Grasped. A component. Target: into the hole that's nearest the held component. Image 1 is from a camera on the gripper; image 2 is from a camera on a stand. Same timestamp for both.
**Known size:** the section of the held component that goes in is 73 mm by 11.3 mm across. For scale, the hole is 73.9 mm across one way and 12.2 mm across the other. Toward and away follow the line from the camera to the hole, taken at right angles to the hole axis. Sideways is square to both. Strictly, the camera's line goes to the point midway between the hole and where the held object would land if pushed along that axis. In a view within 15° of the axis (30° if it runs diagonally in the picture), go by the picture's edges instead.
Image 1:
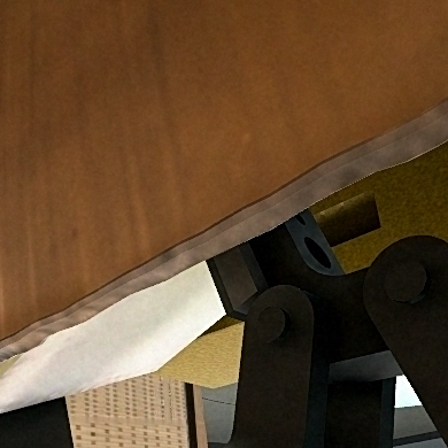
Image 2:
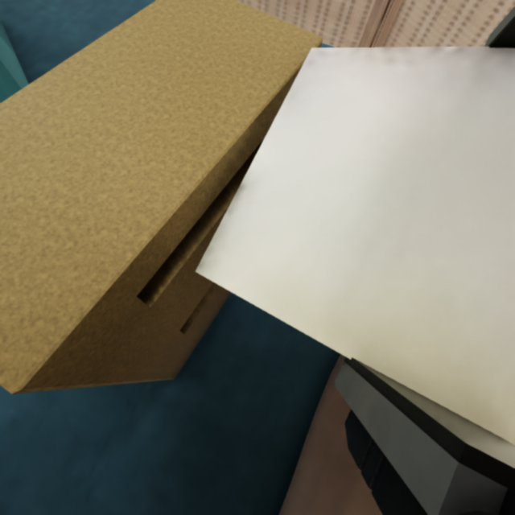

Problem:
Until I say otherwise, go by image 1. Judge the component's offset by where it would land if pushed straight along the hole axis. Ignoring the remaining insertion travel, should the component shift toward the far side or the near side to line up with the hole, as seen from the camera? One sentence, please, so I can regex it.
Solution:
It should shift toward the near side.

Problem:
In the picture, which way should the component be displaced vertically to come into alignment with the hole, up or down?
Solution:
Up

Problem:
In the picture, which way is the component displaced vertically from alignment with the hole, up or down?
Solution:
Down

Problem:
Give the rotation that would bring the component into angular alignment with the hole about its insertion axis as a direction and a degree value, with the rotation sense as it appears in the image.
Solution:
clockwise 18 deg

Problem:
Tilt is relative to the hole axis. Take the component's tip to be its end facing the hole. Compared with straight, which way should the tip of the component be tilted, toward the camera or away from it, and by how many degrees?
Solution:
Toward the camera, 15°

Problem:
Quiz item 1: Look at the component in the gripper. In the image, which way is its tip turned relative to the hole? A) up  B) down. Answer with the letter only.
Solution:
A

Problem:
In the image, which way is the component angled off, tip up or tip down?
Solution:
Tip up
